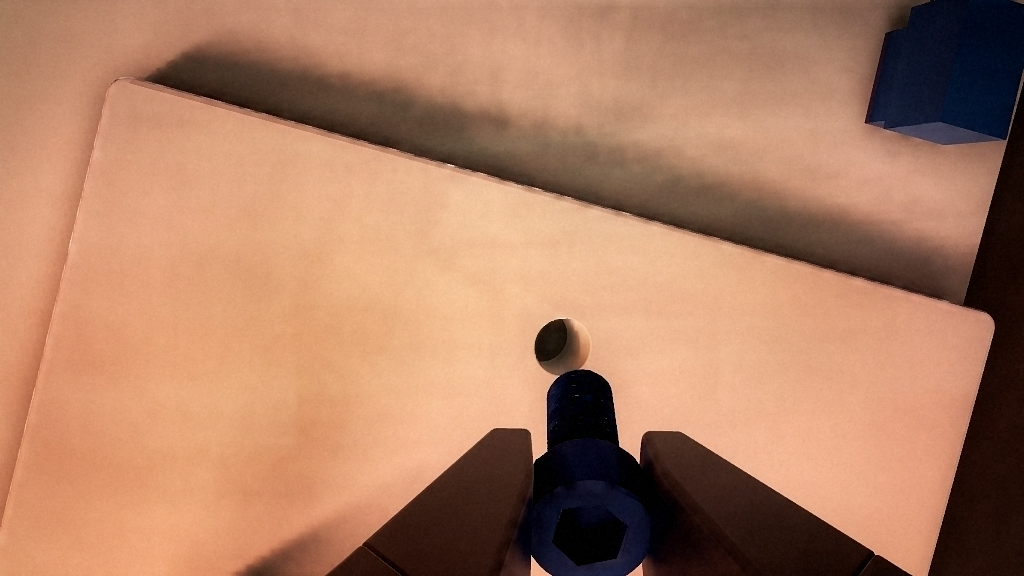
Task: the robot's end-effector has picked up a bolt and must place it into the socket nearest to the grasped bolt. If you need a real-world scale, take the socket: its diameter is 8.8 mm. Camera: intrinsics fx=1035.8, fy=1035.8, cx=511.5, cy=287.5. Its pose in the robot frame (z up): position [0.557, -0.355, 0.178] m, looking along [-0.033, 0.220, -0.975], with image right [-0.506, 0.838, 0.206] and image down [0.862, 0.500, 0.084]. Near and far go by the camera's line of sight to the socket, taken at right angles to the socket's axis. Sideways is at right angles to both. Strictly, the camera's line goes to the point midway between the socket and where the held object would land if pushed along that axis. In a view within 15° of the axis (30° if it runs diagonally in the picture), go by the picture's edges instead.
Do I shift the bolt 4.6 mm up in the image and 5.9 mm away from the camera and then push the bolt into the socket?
No. Swing the bolt's tail end 22° up in the image, pivoting on its leading end. Then make that move, and guide it straight in.

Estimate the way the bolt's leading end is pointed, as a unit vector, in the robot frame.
[-0.37, 0.04, -0.93]

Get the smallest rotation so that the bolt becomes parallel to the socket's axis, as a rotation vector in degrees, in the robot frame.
[-2, -22, 0]

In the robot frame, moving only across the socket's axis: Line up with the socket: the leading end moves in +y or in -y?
+y

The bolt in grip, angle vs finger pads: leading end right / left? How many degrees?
1° right

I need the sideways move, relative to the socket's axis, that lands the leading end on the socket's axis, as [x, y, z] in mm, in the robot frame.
[-4.5, 6.0, 0.0]

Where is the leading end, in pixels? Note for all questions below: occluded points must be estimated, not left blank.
(579, 396)

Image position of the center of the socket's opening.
(562, 347)

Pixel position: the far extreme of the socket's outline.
(585, 361)

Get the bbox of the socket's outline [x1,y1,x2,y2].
[535, 319, 589, 374]

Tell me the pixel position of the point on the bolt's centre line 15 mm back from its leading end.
(584, 461)

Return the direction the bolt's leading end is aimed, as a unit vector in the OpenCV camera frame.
[0.03, -0.38, 0.92]

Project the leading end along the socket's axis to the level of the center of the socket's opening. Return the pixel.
(516, 353)
